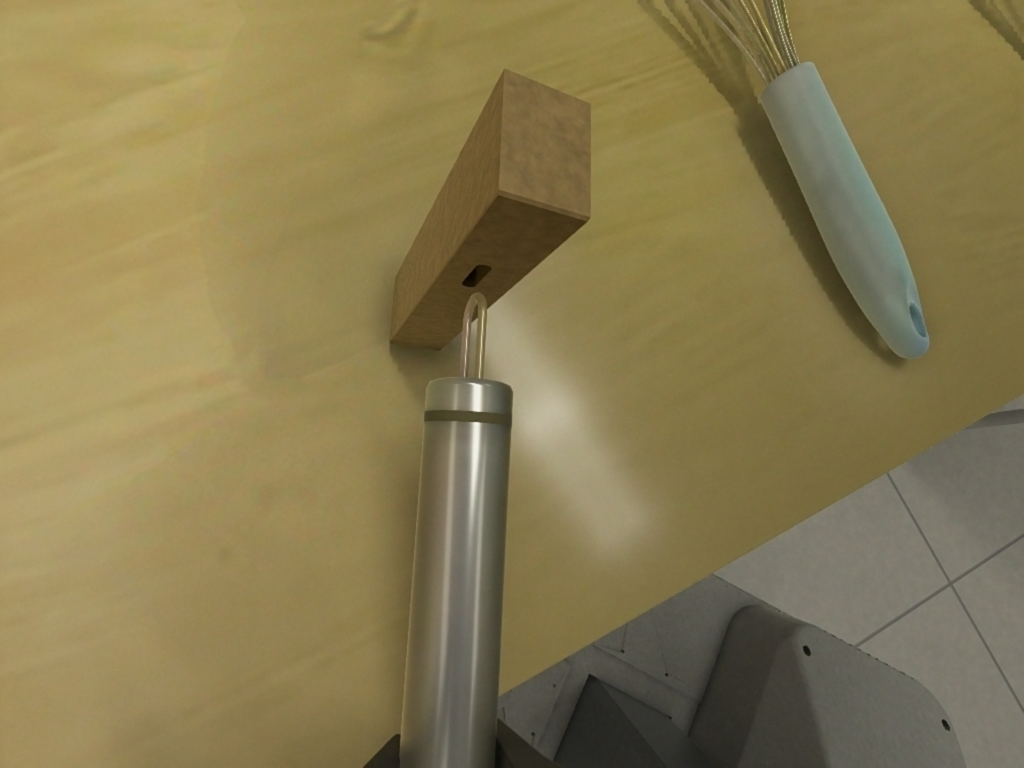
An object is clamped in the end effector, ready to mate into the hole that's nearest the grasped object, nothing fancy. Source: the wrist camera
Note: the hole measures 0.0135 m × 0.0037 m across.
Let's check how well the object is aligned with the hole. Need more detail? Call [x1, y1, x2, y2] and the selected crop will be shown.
[390, 180, 650, 440]
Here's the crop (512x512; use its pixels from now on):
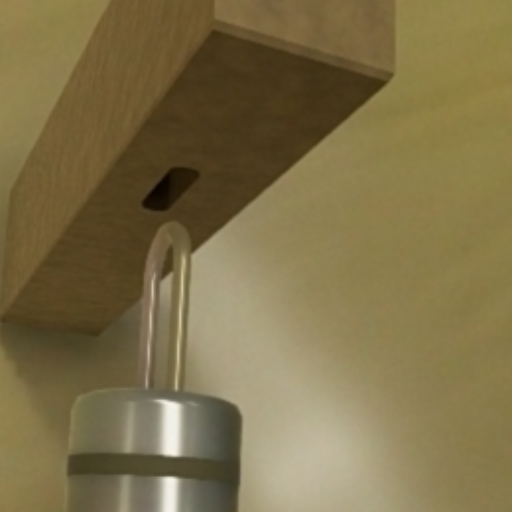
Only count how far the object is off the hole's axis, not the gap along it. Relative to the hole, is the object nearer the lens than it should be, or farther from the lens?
Nearer
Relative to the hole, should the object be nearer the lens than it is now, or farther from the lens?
Farther
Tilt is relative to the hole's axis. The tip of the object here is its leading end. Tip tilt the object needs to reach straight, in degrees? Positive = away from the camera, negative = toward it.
+5°
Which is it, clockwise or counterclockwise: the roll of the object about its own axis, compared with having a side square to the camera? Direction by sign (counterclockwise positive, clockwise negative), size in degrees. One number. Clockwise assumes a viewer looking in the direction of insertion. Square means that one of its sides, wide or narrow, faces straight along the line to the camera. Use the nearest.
-20
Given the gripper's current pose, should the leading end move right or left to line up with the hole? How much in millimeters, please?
Left, 0.3 mm
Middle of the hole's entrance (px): [169, 190]
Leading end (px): [169, 223]
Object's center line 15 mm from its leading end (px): [161, 351]
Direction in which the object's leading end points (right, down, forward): [0.05, -0.99, 0.14]
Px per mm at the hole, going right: 8.3
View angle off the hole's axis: 65°
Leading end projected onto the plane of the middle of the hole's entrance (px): [172, 174]
